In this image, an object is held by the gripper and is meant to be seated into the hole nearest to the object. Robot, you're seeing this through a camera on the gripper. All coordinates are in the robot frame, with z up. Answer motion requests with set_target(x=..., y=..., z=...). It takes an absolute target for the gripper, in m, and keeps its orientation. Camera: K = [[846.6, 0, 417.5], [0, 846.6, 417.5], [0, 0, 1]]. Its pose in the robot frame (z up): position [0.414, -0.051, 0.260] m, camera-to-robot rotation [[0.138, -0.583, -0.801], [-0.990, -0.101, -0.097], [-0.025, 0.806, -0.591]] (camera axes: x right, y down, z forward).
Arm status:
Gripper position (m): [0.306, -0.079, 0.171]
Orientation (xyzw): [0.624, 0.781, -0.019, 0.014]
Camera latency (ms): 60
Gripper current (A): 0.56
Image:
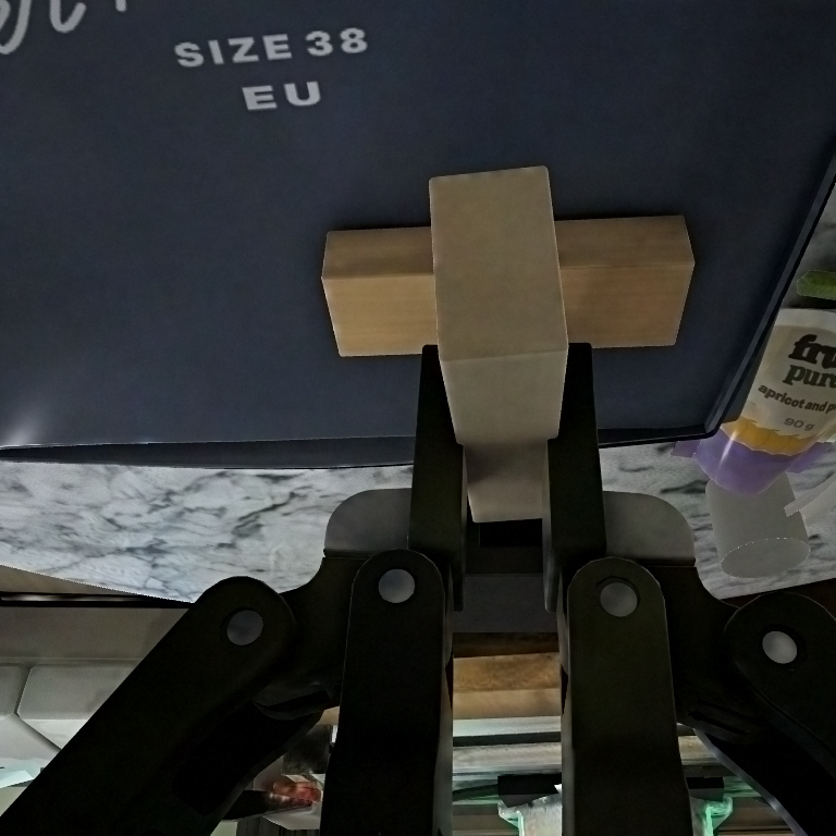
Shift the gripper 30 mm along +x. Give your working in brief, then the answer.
Now at [0.306, -0.079, 0.171]
Move by [0.030, 0.000, 0.000]
x: 0.306 + 0.030 = 0.336
y: -0.079 + 0.000 = -0.079
z: 0.171 + 0.000 = 0.171
Answer: set_target(x=0.336, y=-0.079, z=0.171)

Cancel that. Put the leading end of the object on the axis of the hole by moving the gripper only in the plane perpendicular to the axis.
set_target(x=0.306, y=-0.081, z=0.174)
